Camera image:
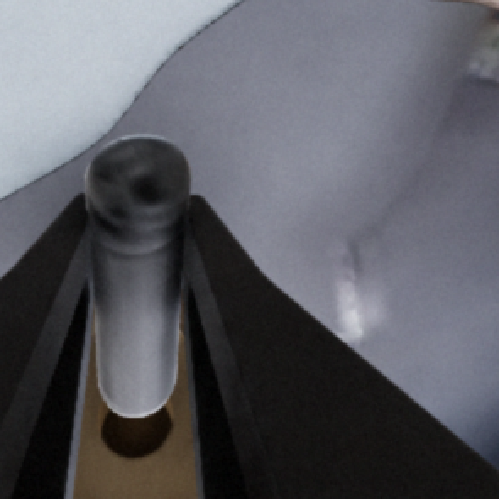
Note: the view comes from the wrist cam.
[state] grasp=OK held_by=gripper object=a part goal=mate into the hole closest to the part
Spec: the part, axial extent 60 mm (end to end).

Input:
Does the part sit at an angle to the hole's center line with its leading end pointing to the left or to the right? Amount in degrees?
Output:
3 deg left
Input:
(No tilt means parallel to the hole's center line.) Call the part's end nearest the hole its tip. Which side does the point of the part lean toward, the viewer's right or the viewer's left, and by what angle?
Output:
The viewer's left, 3°
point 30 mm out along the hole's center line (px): [130, 374]
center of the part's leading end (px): [136, 389]
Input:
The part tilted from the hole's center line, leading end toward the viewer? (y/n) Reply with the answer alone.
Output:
yes
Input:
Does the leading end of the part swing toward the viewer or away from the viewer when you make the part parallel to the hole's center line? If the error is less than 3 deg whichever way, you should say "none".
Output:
away
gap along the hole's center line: 32.0 mm
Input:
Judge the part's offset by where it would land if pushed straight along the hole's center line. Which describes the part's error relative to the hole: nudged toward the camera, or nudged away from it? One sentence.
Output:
It's nudged toward the camera.
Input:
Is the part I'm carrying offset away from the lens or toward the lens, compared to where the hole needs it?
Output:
It's offset toward the lens.
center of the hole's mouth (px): [135, 416]
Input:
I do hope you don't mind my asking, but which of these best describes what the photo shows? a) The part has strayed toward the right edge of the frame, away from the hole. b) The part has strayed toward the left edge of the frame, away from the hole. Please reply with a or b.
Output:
a
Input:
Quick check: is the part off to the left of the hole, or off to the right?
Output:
It's off to the right.
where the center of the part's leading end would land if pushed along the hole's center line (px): [140, 432]
